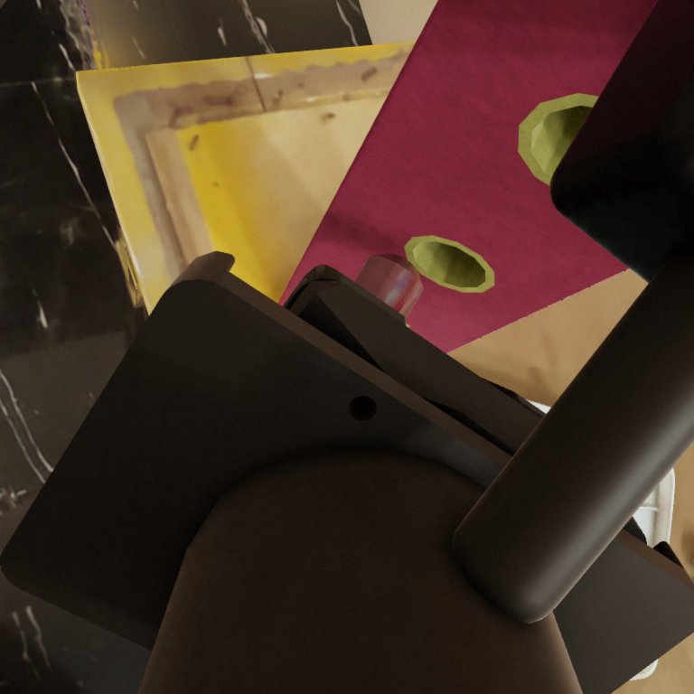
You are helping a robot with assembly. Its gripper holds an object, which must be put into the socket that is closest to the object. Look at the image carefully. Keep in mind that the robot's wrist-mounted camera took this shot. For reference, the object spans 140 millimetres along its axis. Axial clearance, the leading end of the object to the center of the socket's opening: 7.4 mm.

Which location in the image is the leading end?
[401, 263]

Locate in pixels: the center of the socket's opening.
[448, 265]

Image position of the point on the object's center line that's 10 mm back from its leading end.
[386, 289]

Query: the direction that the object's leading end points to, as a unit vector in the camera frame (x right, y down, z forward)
[0.51, -0.85, 0.15]

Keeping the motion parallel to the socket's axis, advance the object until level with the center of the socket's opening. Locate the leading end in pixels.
[410, 244]

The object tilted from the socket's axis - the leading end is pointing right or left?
right

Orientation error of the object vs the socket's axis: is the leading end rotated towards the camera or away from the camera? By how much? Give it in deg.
8 degrees towards

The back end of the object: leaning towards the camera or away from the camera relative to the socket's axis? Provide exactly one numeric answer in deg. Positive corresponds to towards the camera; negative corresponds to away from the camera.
-8

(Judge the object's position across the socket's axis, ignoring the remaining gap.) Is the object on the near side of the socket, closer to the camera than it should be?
Yes
